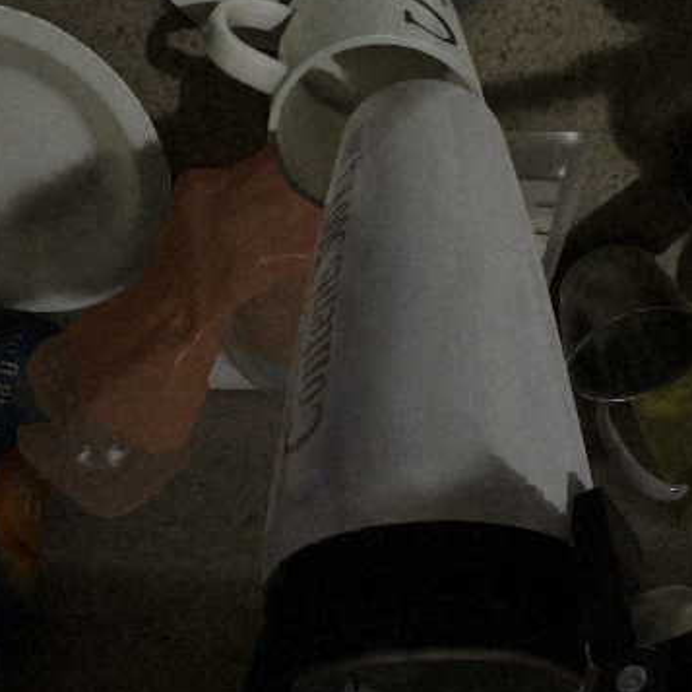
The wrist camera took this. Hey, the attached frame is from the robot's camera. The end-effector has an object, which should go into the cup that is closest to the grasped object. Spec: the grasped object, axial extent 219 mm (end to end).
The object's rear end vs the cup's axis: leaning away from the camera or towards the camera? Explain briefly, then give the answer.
If it were straight, the object would be seen about 35° from end-on
It's seen about 27° from end-on
Its rear end leans 35 - 27 = 8° towards the camera, so its leading end points away from the camera
So: towards

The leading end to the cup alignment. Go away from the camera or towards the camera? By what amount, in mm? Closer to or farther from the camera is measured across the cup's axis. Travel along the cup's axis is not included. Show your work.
Leading end at (422, 156), cup at (378, 136)
Gap along the axis ≈ 8.1 mm
Pushed straight in, it lands at (421, 145)
Its miss has a component of 14.6 px away from the camera
Scale that way ≈ 1.96 px/mm
Offset = 14.6 / 1.96 = 7.4 mm
So: towards, 7.4 mm

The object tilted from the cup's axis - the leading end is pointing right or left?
right
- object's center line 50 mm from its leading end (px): (424, 220)
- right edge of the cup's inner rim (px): (480, 123)
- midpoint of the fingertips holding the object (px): (439, 556)
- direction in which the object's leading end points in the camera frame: [-0.01, -0.55, 0.83]
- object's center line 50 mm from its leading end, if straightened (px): (436, 235)
